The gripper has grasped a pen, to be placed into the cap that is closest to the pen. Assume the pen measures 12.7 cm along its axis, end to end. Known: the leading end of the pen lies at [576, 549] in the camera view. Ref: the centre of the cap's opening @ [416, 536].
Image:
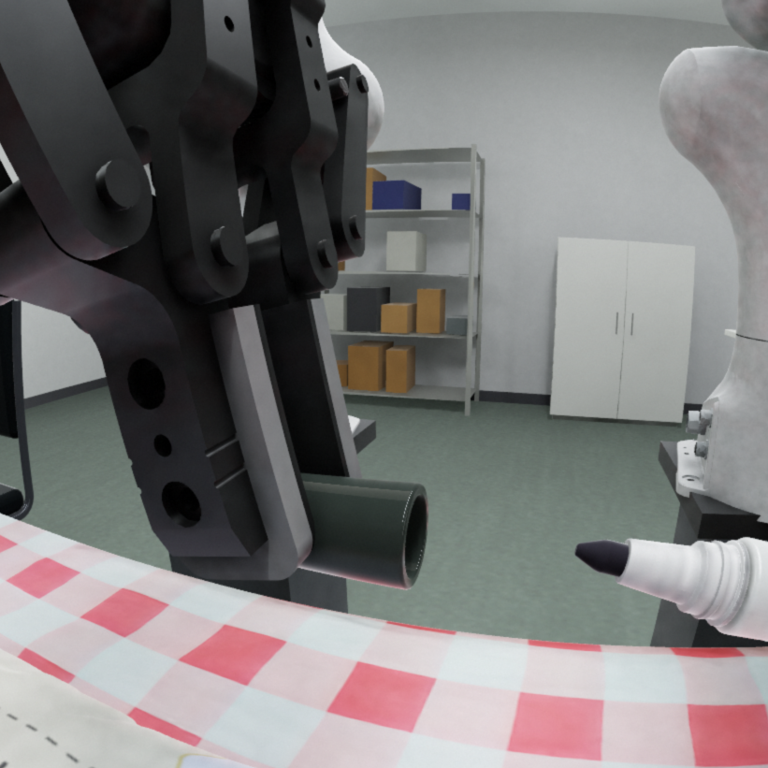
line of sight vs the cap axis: 78°
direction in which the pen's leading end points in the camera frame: [-0.96, -0.26, 0.14]
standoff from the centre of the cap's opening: 23.9 mm
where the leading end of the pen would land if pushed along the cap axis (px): [419, 533]
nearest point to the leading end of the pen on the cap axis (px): [576, 553]

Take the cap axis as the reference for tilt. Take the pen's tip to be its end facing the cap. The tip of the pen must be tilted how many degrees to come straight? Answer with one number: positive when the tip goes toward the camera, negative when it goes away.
-7°

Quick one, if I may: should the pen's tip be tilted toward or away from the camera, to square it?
Away

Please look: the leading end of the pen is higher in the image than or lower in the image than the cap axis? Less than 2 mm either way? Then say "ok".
ok

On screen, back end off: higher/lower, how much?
Lower, 10°

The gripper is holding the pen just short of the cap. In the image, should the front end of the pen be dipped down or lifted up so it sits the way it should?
down

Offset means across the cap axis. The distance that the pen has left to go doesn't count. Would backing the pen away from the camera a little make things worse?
Yes
